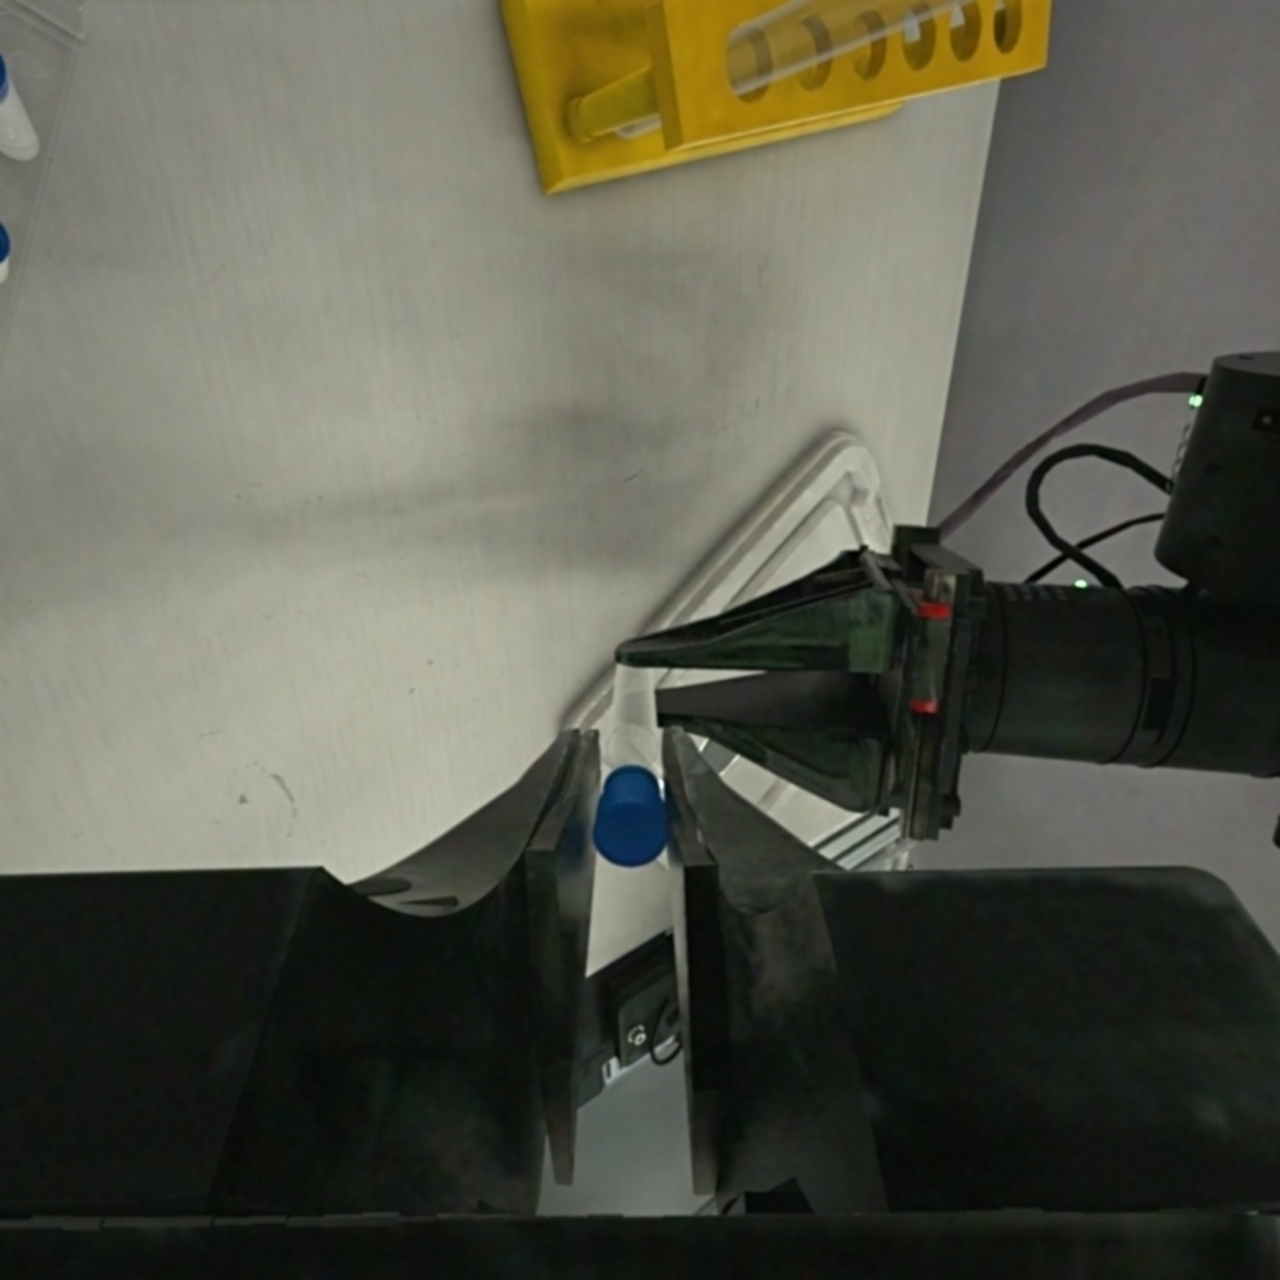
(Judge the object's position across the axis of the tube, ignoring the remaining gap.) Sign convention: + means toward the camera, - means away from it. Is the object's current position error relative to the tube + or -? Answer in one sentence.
The error is +.

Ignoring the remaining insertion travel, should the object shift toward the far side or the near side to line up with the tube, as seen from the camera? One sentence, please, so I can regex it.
It should shift toward the far side.

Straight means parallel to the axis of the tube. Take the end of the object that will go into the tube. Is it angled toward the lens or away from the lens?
Toward the lens

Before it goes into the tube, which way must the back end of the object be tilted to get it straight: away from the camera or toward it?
The back end must be tilted 3° toward the camera.
